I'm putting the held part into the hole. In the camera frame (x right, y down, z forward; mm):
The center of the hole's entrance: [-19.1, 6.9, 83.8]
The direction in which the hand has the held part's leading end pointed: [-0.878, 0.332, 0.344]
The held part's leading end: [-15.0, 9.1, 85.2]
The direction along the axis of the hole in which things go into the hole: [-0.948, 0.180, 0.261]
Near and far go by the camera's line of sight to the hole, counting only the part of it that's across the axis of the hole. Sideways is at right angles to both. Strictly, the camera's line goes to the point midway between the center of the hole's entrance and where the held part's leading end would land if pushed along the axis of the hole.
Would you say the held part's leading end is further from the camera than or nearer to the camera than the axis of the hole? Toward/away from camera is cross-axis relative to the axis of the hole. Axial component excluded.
further
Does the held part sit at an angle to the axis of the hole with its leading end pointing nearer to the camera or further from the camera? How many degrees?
6 deg further
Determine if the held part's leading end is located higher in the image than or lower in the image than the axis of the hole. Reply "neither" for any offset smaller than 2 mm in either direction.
lower
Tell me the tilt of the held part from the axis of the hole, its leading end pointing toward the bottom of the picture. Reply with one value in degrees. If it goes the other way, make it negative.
9
